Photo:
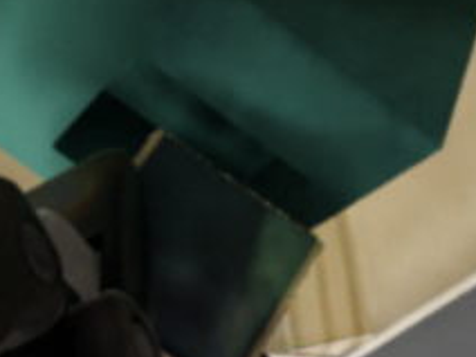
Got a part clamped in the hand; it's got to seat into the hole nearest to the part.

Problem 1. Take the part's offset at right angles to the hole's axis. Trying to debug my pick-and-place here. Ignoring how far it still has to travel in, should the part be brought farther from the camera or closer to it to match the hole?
Closer

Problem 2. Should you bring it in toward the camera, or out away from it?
In toward the camera

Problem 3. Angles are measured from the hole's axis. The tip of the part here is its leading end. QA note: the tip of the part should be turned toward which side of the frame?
Left

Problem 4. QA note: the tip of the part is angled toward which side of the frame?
Right

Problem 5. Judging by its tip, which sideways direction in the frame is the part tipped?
Right

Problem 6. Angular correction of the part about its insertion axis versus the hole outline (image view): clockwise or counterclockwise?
clockwise

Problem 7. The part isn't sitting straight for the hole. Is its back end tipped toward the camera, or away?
Away

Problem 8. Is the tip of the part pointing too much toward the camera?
Yes

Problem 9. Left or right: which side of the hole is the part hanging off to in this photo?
right

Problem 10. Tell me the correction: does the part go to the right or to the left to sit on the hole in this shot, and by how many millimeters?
To the left, 9.5 millimeters
